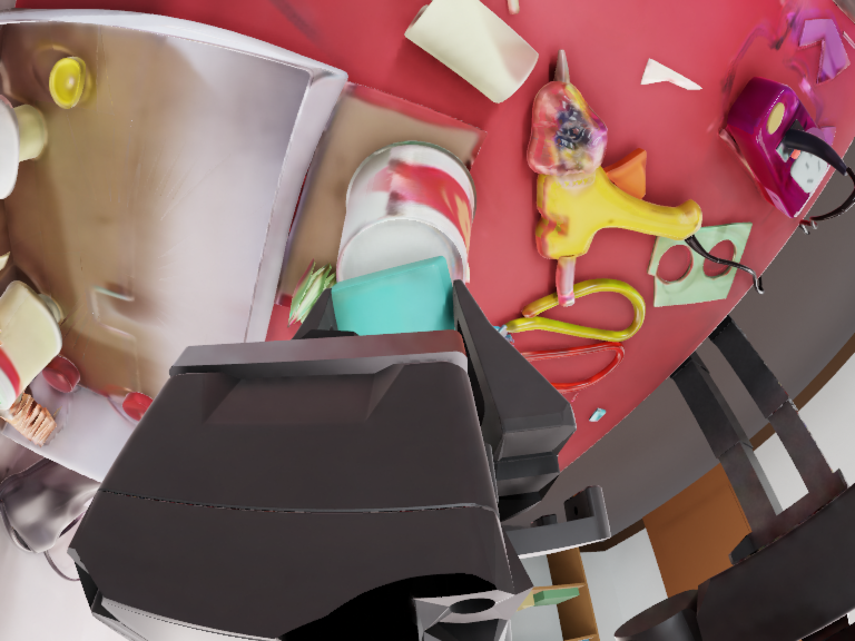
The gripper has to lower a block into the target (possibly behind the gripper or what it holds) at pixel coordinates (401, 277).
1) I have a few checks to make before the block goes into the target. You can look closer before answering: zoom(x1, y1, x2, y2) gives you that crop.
zoom(260, 140, 530, 410)
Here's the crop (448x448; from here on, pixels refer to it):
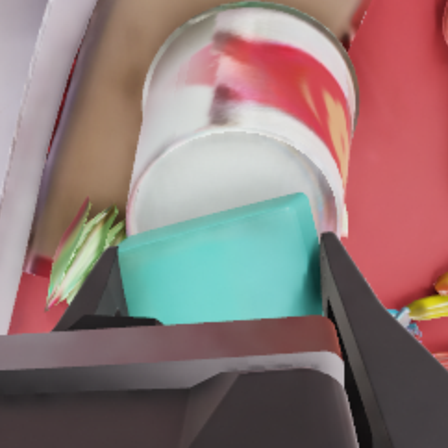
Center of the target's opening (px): (235, 229)
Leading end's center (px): (234, 283)
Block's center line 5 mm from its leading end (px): (233, 294)
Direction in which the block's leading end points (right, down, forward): [-0.05, -0.53, 0.85]
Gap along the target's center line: 2.8 mm
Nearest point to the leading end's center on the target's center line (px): (235, 235)
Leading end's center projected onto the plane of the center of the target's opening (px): (234, 276)

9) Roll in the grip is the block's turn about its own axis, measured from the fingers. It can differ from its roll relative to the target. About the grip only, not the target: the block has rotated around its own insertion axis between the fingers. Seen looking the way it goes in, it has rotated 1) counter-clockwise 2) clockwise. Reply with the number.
1

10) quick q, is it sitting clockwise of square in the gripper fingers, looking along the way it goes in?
no

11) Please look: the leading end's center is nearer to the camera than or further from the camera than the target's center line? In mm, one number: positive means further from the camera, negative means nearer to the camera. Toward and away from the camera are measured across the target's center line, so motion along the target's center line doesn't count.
14.4

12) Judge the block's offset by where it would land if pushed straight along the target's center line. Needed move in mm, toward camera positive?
14.4 mm

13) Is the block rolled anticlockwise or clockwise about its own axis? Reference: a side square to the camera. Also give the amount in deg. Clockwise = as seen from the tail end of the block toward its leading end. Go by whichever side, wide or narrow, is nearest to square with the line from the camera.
Anticlockwise, 17°

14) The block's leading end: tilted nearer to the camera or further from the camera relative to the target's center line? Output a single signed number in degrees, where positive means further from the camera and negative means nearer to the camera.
7
